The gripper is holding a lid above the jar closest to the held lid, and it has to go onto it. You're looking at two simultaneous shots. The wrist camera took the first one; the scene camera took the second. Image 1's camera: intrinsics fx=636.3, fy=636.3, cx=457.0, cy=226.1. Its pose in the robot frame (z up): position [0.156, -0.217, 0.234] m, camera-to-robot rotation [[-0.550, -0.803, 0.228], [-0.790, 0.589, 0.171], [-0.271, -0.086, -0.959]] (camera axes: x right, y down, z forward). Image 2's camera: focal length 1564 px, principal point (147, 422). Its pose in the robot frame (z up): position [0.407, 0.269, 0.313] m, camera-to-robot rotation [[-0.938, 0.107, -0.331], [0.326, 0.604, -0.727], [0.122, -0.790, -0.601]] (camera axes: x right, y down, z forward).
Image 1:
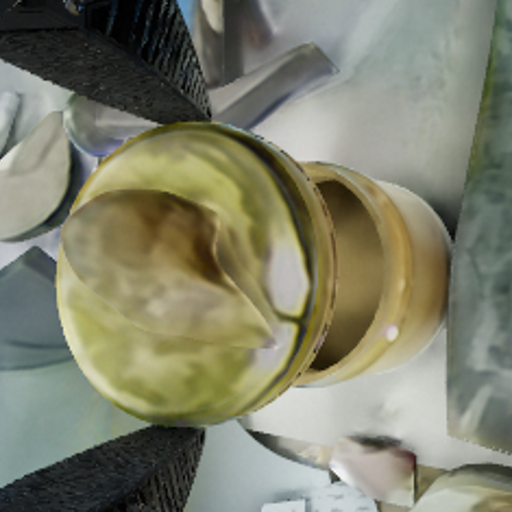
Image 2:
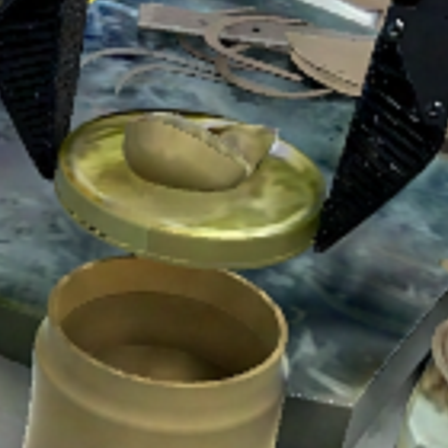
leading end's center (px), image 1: (203, 272)
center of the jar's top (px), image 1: (285, 271)
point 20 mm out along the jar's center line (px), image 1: (252, 270)
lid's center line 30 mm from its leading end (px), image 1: (123, 271)
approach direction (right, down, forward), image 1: [0.27, 0.09, 0.96]
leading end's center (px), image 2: (189, 198)
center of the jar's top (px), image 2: (168, 315)
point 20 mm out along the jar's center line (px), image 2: (176, 263)
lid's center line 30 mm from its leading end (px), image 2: (205, 109)
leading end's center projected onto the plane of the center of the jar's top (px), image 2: (170, 316)
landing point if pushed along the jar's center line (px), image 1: (285, 274)
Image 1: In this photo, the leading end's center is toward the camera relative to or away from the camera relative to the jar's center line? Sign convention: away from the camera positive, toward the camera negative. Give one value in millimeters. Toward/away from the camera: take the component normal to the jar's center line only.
0.0
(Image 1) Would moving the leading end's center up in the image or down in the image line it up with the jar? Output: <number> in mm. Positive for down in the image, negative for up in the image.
-0.9
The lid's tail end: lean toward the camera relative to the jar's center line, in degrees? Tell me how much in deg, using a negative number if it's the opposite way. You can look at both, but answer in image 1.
+1
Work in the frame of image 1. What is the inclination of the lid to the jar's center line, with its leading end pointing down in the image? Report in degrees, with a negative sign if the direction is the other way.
-1
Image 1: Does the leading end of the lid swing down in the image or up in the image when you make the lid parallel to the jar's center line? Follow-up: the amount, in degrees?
down, 1°
